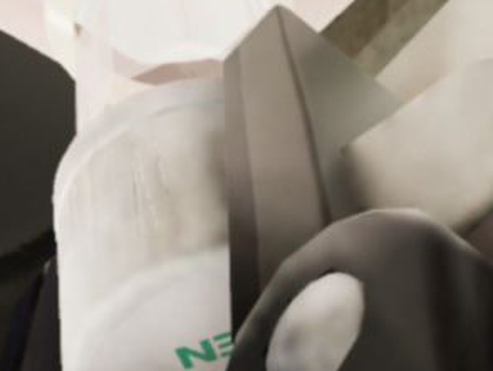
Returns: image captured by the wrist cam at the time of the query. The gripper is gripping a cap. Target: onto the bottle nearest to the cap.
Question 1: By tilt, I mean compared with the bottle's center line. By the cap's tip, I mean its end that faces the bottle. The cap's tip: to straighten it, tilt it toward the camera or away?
Toward, by 9°.
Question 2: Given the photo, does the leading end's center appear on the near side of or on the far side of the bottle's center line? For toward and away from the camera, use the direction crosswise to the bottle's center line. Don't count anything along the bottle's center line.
far side
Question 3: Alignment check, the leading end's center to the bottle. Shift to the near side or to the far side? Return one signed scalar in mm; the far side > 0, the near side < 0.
-2
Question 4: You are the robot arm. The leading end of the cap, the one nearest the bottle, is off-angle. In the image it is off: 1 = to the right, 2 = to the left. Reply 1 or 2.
2
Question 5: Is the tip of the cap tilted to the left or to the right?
The tip is tilted to the left.
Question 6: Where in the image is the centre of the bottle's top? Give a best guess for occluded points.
[193, 133]
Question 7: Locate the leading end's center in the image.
[204, 202]
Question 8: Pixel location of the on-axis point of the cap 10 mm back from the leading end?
[219, 269]
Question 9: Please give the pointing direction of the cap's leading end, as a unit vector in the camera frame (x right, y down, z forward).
[-0.16, -0.60, 0.78]
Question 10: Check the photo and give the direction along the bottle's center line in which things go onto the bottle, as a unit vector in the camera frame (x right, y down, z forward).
[-0.14, -0.72, 0.68]
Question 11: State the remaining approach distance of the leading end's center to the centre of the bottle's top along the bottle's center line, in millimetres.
9 mm
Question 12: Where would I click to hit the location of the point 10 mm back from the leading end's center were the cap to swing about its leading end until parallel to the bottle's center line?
[217, 280]
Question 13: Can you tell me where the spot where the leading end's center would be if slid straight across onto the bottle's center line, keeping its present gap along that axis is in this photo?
[202, 191]
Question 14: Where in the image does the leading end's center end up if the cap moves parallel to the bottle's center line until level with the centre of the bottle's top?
[195, 144]
